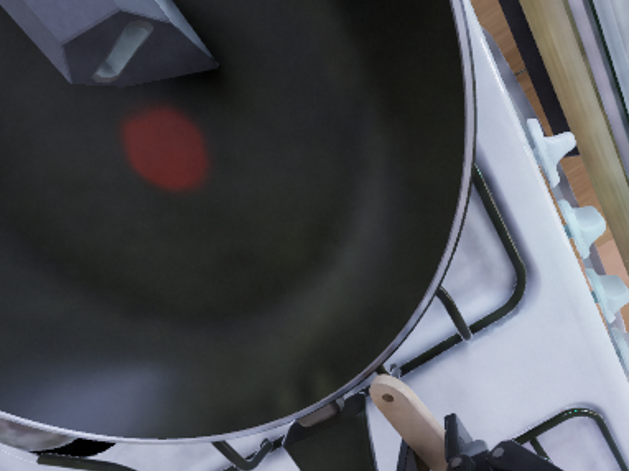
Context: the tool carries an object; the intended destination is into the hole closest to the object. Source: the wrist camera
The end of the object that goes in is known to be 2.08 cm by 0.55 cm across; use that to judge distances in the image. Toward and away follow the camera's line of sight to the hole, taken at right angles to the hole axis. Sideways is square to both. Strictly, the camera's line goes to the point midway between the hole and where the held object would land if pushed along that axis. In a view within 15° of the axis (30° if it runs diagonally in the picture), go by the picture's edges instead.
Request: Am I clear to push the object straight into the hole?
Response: No. Tilt the object's back end 3 degrees toward the camera, pivoting on its leading end. Roll it 6 degrees clockwise, as seen from its back end. Move the object 3.2 mm right. Then slide it straight in.
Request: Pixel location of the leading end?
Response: (377, 379)
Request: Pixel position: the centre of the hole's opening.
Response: (122, 53)
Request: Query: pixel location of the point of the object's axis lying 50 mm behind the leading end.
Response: (432, 444)
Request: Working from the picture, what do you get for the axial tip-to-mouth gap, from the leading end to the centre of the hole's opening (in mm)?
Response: 143.9 mm
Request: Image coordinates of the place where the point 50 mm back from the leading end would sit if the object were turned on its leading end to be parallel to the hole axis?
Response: (434, 447)
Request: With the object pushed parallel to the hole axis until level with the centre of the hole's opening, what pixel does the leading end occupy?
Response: (112, 58)
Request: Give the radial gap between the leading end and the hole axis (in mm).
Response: 3.2 mm
